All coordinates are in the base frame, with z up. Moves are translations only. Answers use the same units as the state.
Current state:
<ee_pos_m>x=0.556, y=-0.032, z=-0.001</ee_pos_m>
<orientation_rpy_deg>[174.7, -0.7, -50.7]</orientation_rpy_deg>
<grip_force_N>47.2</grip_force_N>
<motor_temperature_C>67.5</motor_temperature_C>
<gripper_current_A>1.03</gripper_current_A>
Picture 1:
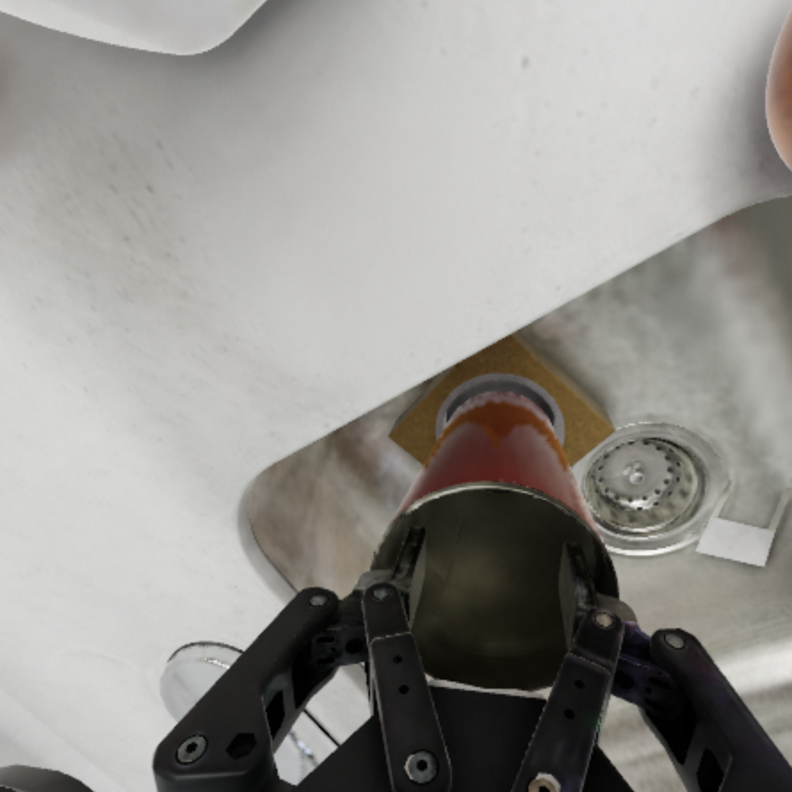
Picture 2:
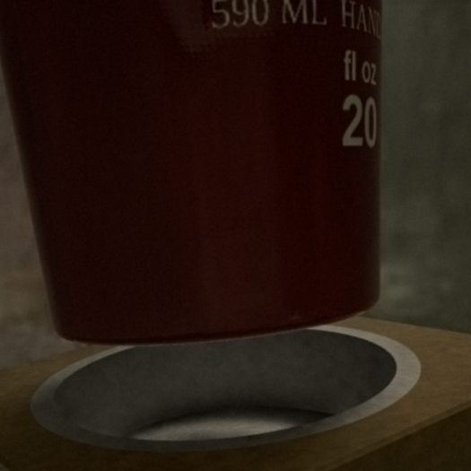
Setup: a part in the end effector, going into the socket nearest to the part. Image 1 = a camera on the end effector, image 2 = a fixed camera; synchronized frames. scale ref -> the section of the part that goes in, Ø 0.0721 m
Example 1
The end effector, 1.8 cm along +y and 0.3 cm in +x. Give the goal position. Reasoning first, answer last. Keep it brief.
Now at x=0.556, y=-0.032, z=-0.001
Move by x=0.003, y=0.018, z=0.000
x: 0.556 + 0.003 = 0.559
y: -0.032 + 0.018 = -0.014
z: -0.001 + 0.000 = -0.001
=> x=0.559, y=-0.014, z=-0.001
